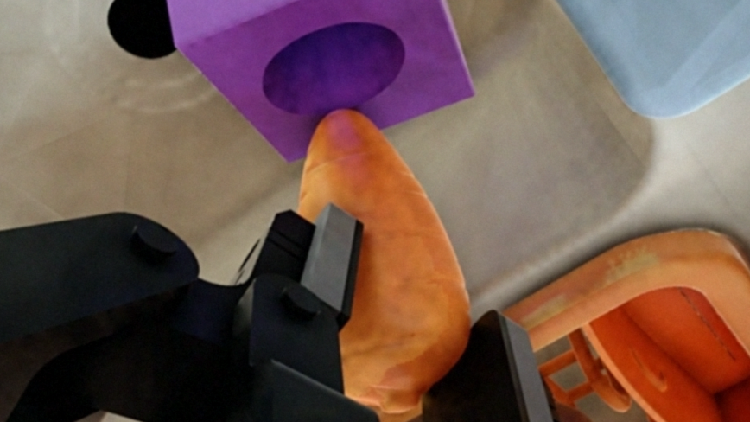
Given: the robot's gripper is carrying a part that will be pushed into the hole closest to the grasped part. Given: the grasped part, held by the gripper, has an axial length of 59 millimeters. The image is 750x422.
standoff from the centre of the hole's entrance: 0.3 mm
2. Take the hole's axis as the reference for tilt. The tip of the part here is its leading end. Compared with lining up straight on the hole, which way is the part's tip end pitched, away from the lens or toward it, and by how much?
Toward the lens, 4°
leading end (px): (341, 113)
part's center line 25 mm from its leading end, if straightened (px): (369, 228)
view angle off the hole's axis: 57 degrees
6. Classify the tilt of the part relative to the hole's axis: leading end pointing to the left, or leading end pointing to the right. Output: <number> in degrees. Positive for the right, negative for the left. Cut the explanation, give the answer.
2
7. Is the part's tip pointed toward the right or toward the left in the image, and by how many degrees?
Toward the right, 2°
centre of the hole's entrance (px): (334, 72)
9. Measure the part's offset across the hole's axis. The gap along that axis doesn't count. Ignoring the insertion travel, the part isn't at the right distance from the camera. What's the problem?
It's too far from the camera.
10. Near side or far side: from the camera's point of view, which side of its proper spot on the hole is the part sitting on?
Far side
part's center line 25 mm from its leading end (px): (366, 231)
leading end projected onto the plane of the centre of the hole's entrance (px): (341, 112)
